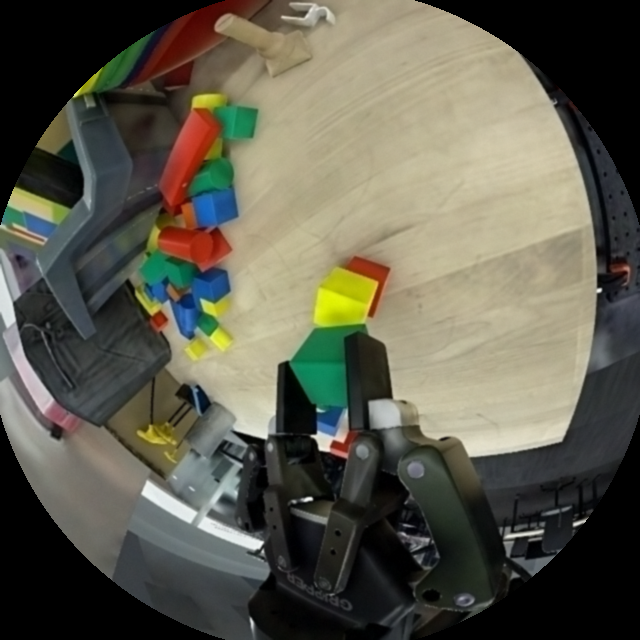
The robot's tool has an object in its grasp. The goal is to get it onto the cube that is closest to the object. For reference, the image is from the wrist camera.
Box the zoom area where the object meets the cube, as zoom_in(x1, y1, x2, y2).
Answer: zoom_in(240, 260, 410, 430)
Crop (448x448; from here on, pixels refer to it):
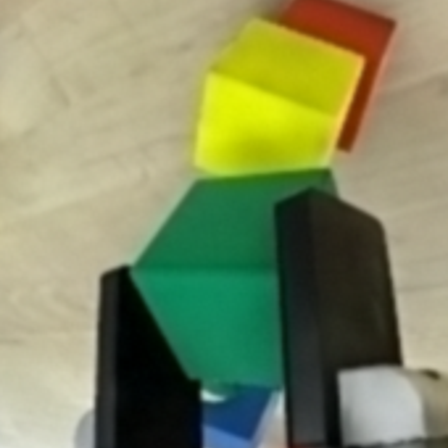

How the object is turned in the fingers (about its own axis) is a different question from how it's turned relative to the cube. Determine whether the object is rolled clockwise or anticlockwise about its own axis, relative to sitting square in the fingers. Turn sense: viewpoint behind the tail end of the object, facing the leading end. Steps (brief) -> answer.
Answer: Across its leading end, its midline runs from (219, 232) to (349, 226)
Square in the fingers, that would run from (229, 250) to (339, 207)
So it's rolled about 19° clockwise
Final answer: clockwise

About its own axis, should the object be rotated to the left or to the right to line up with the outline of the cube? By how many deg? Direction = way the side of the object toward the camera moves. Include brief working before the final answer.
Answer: Across its leading end, its midline runs from (219, 232) to (349, 226)
Matched to the cube, that would run from (215, 203) to (347, 257)
So it's rolled about 32° to the left
Final answer: 32° right

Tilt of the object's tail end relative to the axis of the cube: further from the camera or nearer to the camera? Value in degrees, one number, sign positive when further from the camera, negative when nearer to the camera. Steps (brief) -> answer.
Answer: If it were straight, the object would be seen about 48° from end-on
It's seen about 44° from end-on
Its tail end leans 48 - 44 = 4° nearer to the camera, so its leading end points further from the camera
Final answer: -4

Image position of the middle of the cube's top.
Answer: (258, 144)

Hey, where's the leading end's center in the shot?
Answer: (281, 230)

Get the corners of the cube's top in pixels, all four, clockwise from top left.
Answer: (205, 69), (338, 119), (305, 213), (190, 166)

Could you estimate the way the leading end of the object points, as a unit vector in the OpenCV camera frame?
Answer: [0.39, -0.53, 0.75]

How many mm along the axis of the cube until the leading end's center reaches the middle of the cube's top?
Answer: 17.8 mm

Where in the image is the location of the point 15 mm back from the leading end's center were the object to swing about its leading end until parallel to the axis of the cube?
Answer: (254, 282)

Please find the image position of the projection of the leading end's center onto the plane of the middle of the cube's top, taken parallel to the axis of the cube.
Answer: (306, 178)
